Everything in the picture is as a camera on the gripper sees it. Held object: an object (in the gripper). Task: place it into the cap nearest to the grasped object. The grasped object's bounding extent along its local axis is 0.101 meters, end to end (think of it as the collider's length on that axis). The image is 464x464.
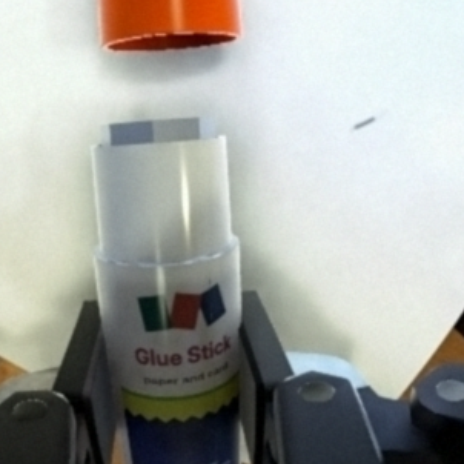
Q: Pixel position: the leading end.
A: (156, 120)

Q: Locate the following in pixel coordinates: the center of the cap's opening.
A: (171, 42)

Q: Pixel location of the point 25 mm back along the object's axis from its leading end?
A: (166, 254)

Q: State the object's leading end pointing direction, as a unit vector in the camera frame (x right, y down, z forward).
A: [-0.07, -0.99, -0.11]

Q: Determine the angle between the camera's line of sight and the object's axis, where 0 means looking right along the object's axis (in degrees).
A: 89°

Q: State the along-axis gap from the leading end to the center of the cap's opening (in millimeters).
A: 14.9 mm

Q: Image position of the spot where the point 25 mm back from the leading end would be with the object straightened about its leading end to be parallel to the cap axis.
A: (166, 251)

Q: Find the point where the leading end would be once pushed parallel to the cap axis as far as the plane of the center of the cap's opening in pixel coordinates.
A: (150, 40)

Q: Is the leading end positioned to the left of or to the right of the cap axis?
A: left

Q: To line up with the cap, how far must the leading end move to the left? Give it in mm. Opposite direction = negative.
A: -4.0

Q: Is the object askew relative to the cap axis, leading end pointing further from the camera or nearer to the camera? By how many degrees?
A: further, 4°

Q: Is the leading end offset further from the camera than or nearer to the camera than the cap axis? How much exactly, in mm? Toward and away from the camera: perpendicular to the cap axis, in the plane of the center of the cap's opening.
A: Can't tell exactly from this view: somewhere between 9.0 mm nearer and 2.0 mm further. A closer look or another angle would help.

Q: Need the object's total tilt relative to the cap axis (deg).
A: 4°
